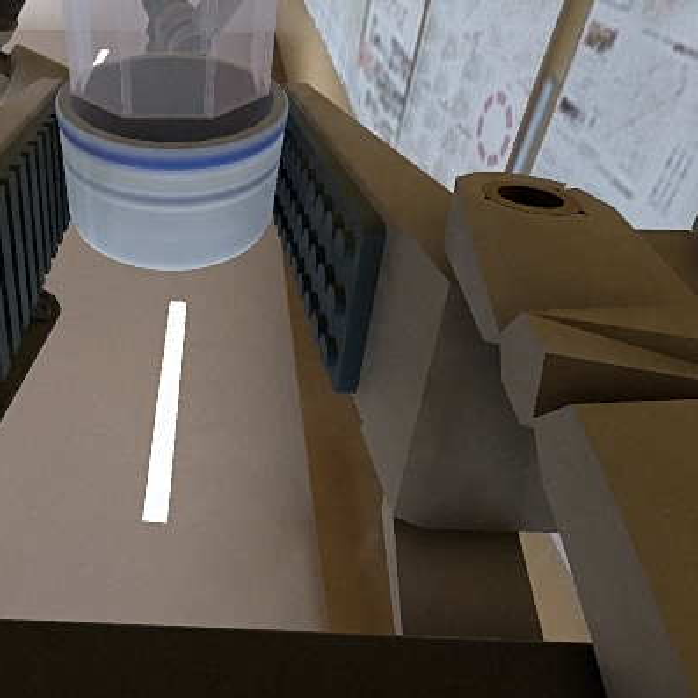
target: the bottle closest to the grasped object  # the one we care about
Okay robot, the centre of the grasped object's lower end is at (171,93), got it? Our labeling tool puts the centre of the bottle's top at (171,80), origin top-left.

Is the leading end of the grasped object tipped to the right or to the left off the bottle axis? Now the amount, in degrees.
Right, 1°
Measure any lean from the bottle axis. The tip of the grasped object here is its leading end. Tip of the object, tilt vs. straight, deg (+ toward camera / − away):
2°
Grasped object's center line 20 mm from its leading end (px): (170,205)
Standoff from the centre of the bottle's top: 3 mm
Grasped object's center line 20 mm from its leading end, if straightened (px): (172,207)
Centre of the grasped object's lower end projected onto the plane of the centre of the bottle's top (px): (171,76)
